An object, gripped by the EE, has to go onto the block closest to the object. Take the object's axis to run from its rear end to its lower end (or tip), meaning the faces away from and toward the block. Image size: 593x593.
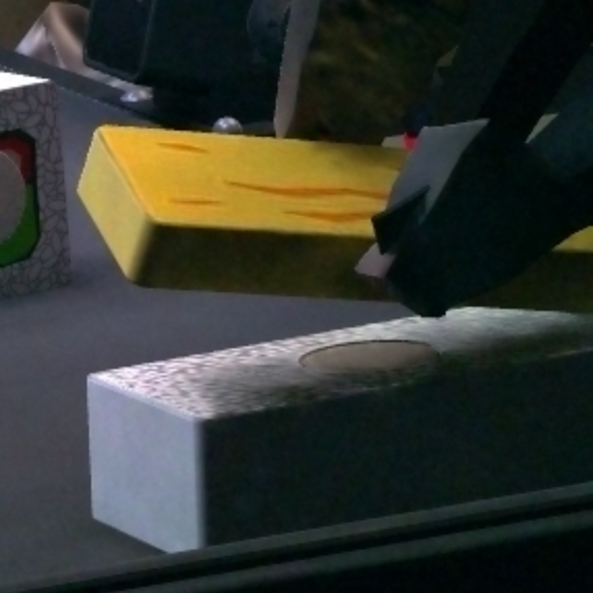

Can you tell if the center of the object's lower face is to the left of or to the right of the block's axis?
Left
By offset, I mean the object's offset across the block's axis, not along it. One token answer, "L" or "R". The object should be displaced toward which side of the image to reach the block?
R
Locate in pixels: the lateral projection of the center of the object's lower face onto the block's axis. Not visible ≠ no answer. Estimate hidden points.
[360, 251]
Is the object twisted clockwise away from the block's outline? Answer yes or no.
Yes
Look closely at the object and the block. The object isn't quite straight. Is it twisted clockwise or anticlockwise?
clockwise
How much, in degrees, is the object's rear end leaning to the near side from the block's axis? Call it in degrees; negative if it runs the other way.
+18
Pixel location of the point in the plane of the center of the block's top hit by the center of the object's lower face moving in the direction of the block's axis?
[358, 357]
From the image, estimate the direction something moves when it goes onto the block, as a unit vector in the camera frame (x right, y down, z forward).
[0.08, 0.98, 0.20]
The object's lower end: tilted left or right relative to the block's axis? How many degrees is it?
Left, 20 degrees
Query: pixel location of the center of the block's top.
[367, 355]
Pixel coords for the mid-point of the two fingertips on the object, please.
[349, 242]
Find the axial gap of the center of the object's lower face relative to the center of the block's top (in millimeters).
14.7 mm
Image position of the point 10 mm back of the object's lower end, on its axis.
[371, 192]
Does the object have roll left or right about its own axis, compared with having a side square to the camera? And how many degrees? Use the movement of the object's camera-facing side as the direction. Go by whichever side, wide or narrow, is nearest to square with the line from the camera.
Right, 30 degrees
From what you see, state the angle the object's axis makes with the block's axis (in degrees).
27 degrees
